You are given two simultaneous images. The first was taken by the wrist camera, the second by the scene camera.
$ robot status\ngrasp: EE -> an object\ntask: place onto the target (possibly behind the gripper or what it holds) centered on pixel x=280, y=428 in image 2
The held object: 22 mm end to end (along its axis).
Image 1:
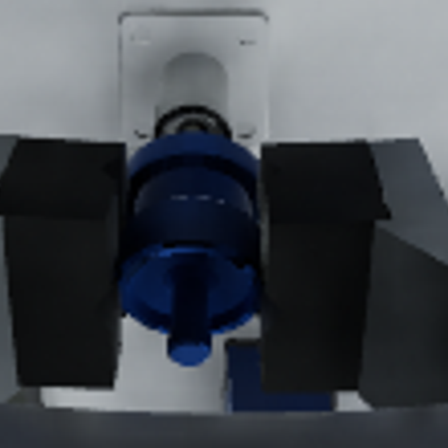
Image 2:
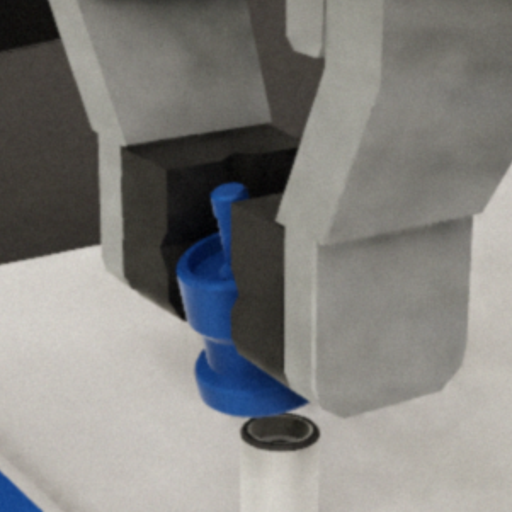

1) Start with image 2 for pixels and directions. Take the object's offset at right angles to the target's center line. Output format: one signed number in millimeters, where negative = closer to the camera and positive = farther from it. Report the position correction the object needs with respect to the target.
1.1
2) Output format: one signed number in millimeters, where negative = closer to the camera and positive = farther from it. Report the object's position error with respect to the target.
-1.1
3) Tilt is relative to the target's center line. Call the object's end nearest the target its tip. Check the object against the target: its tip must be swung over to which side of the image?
Left
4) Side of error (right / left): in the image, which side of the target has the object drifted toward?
Left
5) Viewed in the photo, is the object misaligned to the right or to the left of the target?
Left
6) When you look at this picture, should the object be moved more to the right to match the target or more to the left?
right
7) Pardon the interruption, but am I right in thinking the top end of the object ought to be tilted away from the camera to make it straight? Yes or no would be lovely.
Yes
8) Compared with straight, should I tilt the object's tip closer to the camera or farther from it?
Closer to the camera.
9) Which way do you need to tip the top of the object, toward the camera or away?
away
